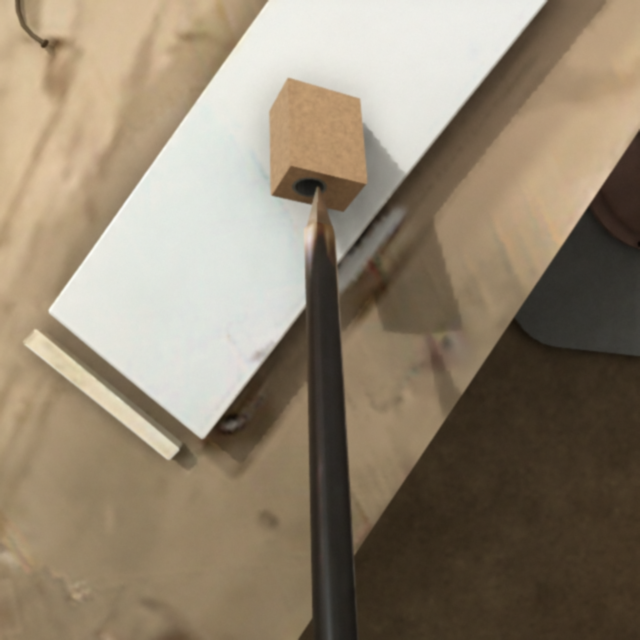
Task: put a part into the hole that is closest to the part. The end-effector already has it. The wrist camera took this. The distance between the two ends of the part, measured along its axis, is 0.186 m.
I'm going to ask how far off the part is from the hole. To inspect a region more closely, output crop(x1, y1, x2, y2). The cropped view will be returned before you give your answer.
crop(240, 160, 400, 320)
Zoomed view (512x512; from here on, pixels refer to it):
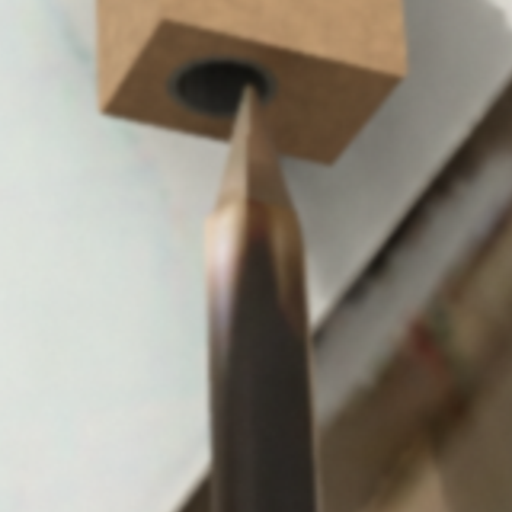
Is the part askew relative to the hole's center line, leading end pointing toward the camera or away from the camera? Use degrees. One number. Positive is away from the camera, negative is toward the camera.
10
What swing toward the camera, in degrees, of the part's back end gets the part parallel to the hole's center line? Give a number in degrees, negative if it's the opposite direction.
-10
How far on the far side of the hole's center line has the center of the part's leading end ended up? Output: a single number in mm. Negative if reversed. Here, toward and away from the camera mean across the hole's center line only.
0
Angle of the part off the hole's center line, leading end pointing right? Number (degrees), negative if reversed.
1
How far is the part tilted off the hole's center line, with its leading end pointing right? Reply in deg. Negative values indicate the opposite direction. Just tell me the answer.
1
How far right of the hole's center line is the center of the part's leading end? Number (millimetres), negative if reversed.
2
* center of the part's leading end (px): (250, 88)
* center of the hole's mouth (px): (221, 87)
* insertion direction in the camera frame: [-0.04, -0.90, 0.44]
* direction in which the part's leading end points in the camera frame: [-0.03, -0.81, 0.59]
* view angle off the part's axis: 44°
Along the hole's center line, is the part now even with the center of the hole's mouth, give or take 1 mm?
yes
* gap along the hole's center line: 0 mm
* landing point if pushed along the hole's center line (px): (250, 85)
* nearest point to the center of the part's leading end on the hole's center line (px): (222, 90)
